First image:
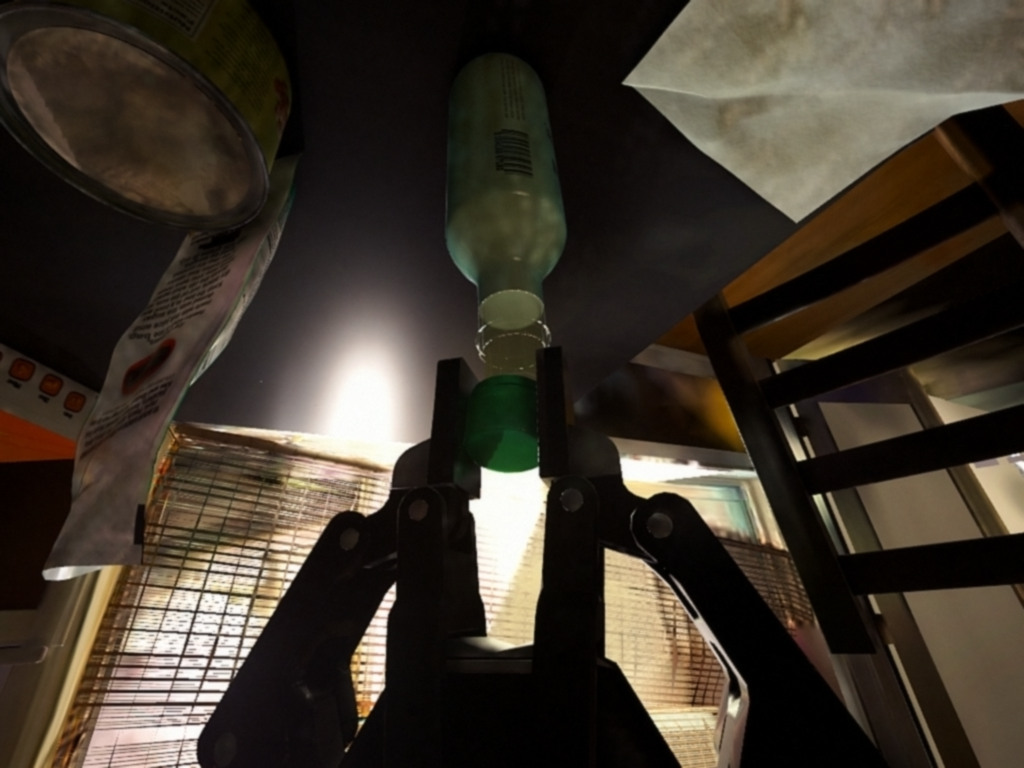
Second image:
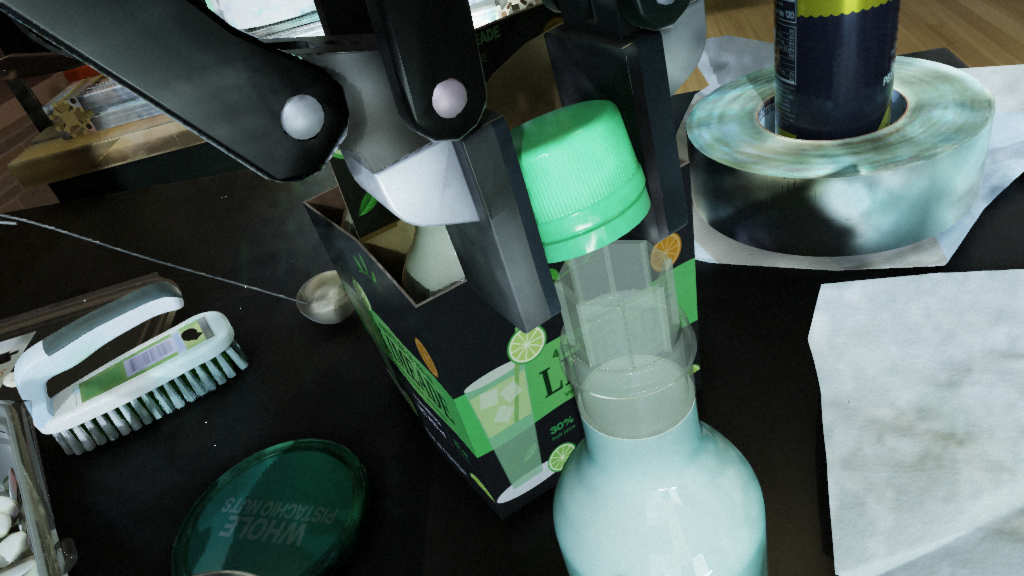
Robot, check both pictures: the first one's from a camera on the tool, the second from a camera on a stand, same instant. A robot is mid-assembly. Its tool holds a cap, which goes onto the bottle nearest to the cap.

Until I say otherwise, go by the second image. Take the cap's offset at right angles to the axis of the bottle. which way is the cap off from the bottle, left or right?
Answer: left
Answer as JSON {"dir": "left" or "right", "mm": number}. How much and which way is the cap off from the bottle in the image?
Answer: {"dir": "left", "mm": 3.8}
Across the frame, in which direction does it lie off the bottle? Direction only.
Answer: left
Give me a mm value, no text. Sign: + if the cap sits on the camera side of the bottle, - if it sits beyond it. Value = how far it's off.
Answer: -4.2
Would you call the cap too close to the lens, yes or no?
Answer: No
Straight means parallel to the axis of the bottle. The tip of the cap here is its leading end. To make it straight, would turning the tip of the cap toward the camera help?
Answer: No
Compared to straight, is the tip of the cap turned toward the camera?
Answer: Yes
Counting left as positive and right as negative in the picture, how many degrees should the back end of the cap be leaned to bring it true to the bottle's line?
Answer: -10°
